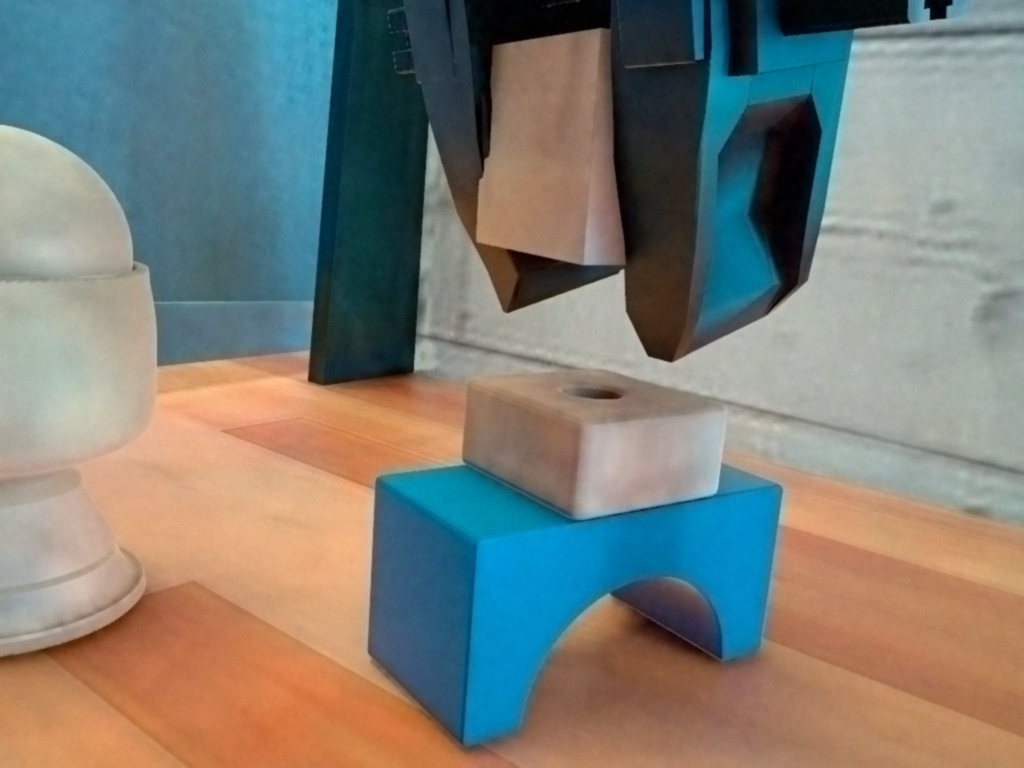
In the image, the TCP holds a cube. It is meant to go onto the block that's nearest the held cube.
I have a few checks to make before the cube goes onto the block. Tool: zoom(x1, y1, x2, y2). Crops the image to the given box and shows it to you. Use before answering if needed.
zoom(350, 60, 760, 470)
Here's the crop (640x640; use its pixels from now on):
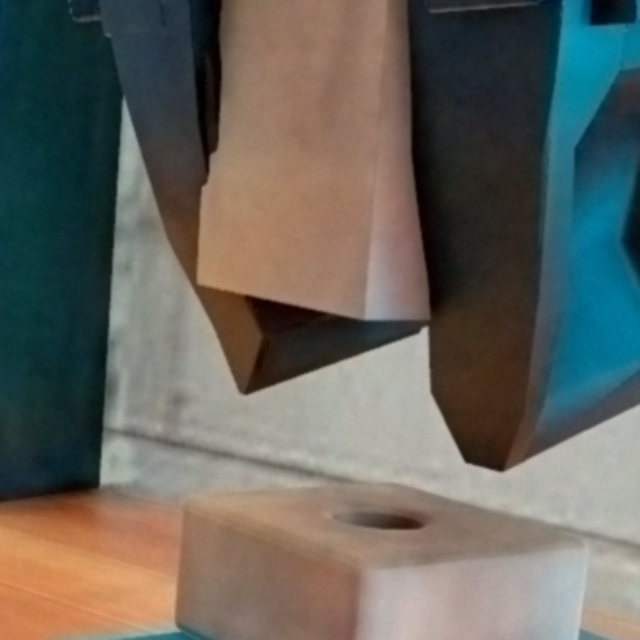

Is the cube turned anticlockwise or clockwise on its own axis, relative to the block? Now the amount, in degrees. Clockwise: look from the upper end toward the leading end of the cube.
5.5° clockwise

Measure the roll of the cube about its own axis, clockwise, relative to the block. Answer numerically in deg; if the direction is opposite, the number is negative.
5.5

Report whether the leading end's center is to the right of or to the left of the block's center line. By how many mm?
0 mm

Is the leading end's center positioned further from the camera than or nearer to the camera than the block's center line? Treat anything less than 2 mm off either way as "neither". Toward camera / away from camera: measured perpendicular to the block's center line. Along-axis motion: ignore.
neither

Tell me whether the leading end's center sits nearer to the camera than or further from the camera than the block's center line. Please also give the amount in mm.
0 mm

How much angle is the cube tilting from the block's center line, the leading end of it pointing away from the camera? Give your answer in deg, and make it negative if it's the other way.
1.4

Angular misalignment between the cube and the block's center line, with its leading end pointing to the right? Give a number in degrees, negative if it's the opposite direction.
0.6

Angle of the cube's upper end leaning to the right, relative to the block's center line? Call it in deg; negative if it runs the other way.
-0.6

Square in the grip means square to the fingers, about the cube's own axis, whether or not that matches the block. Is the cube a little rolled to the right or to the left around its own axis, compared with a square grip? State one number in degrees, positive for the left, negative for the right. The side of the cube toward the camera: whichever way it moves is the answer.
6.2

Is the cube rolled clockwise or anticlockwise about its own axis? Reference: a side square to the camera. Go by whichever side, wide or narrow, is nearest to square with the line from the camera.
anticlockwise

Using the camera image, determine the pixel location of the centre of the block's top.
[382, 515]

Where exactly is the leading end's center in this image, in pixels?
[400, 302]

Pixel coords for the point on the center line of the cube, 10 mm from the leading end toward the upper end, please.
[409, 194]

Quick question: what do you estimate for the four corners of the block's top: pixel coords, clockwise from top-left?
[173, 492], [394, 478], [601, 539], [365, 565]

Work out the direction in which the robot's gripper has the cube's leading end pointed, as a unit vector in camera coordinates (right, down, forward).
[-0.06, 0.97, 0.23]

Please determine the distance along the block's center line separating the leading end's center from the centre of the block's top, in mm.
21

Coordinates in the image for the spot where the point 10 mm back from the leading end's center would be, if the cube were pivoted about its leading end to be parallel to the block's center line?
[411, 194]

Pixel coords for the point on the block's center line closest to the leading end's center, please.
[402, 302]

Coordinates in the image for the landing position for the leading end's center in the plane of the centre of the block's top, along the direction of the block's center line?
[380, 515]
